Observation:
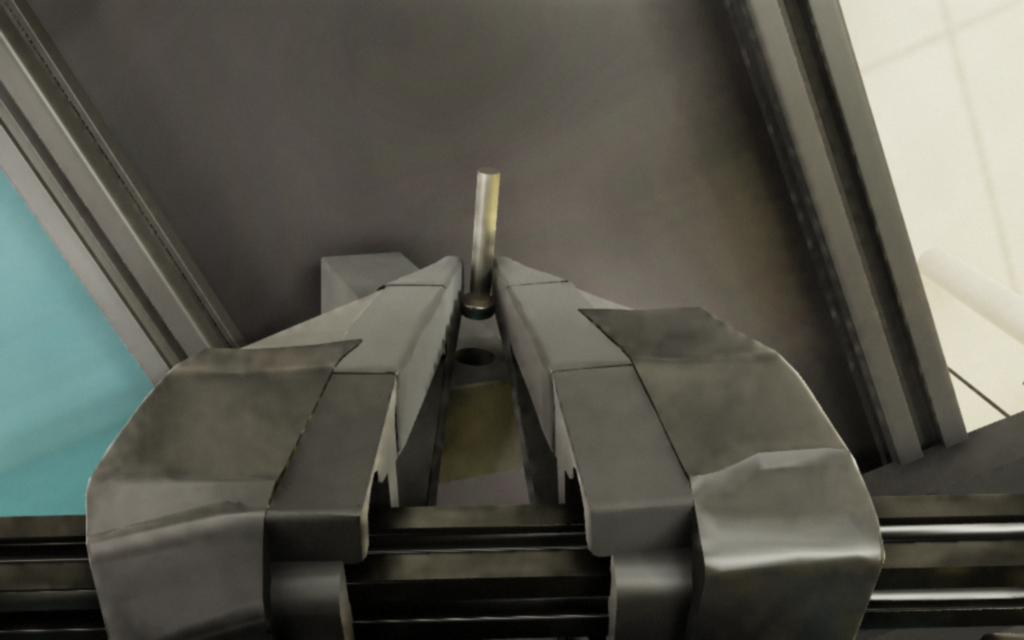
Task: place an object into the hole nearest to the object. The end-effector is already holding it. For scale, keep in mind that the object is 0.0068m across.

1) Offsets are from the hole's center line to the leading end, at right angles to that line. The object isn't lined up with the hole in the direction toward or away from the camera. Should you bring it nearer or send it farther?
Farther
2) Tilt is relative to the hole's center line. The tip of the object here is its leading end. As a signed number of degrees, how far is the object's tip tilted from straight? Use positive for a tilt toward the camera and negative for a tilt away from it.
-7.0°
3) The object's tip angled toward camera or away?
away
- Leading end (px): (477, 312)
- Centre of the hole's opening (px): (474, 356)
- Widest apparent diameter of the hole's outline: 43 px
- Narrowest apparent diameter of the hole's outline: 17 px
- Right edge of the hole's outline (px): (495, 358)
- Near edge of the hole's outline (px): (473, 365)
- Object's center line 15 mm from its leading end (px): (482, 241)
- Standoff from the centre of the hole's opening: 10.5 mm
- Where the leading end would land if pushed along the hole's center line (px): (473, 362)
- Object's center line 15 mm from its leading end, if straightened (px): (482, 238)
